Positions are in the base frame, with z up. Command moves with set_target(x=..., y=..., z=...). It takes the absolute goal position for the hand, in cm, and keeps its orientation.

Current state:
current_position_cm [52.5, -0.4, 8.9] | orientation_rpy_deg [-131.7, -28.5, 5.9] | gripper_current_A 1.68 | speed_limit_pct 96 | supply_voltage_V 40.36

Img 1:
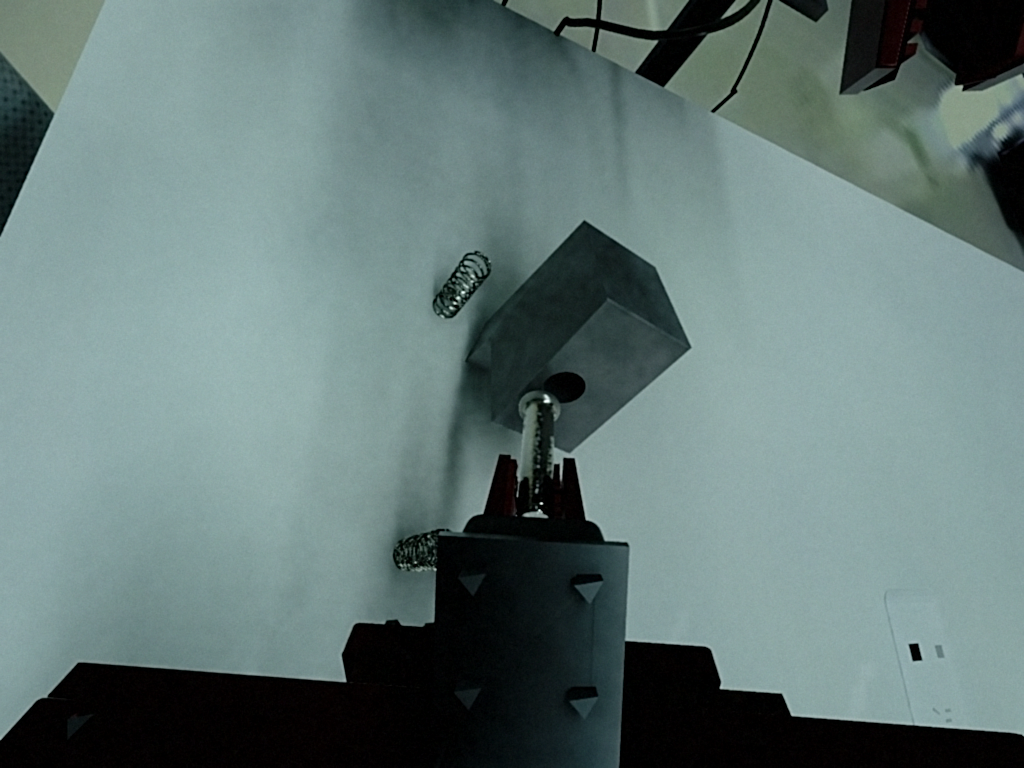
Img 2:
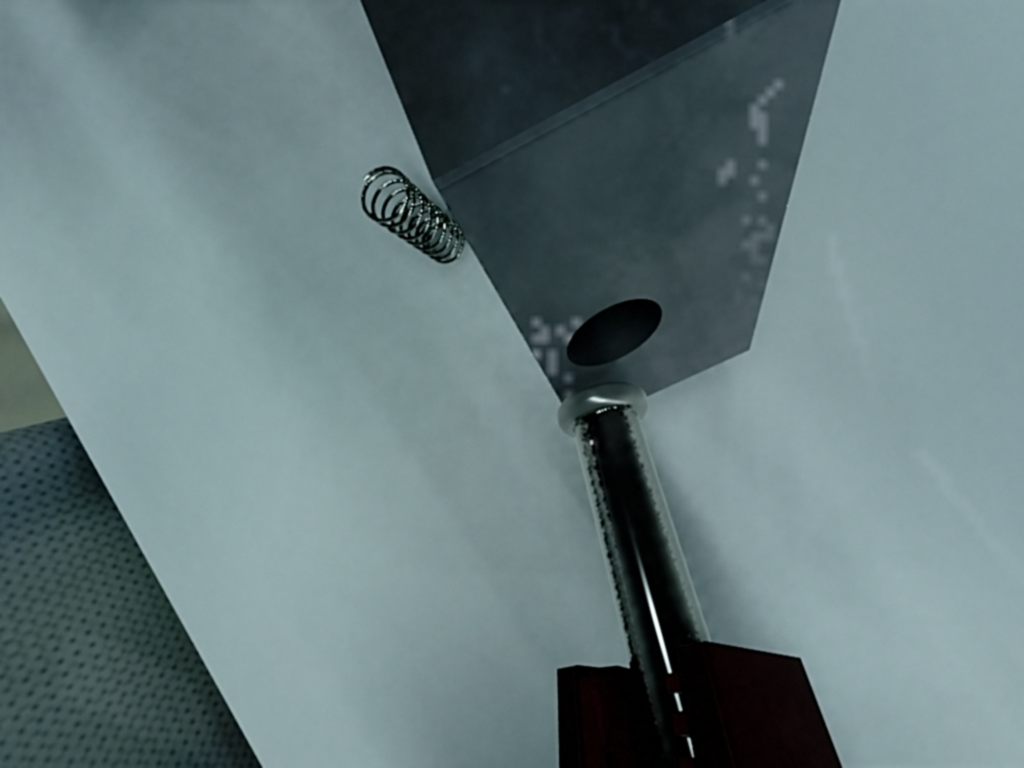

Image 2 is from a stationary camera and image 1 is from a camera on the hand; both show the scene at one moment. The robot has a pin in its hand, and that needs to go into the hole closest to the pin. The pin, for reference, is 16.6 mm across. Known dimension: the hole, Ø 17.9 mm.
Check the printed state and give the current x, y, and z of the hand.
[52.5, -0.4, 8.9]
